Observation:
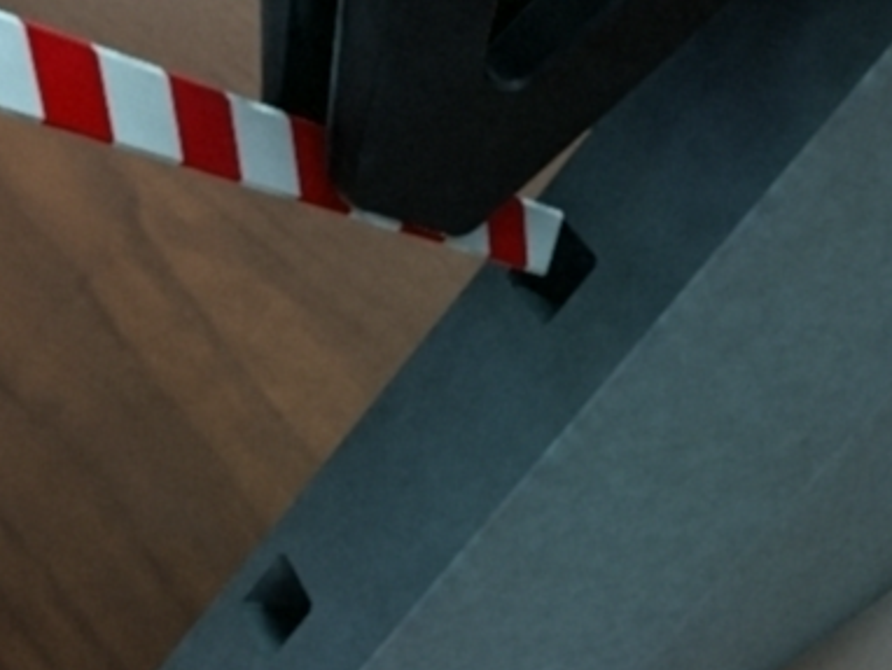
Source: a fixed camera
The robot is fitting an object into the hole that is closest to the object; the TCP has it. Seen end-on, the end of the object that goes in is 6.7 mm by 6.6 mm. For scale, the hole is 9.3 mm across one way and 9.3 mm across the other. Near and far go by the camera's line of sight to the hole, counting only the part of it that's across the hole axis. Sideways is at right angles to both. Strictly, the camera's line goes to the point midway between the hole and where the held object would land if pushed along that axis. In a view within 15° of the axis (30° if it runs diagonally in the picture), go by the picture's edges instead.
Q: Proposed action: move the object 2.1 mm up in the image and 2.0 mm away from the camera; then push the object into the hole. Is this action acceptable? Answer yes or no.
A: No. That move goes the wrong way. Swing the object's rear end 7 degrees up in the image, pivoting on its leading end. Roll it 25 degrees clockwise, as seen from its rear end. Shift the object 2.1 mm down in the image and 2.0 mm away from the camera. Then guide it straight in.
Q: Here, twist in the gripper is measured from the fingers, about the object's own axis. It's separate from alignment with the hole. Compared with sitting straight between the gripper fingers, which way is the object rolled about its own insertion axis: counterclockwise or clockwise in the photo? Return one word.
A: counterclockwise
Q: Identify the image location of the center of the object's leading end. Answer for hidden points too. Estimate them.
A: [535, 238]
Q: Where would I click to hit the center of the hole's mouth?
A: [550, 268]
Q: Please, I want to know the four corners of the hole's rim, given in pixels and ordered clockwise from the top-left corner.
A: [556, 210], [600, 261], [544, 328], [503, 276]
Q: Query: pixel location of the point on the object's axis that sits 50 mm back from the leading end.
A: [65, 85]
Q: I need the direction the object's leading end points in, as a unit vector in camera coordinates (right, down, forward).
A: [0.61, 0.13, 0.78]
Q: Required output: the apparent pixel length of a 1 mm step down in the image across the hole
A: 9.4
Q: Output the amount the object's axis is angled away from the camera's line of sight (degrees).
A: 46 degrees
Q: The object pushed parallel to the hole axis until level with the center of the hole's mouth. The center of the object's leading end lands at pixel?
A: [572, 257]
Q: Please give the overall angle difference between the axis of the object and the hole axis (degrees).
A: 7 degrees
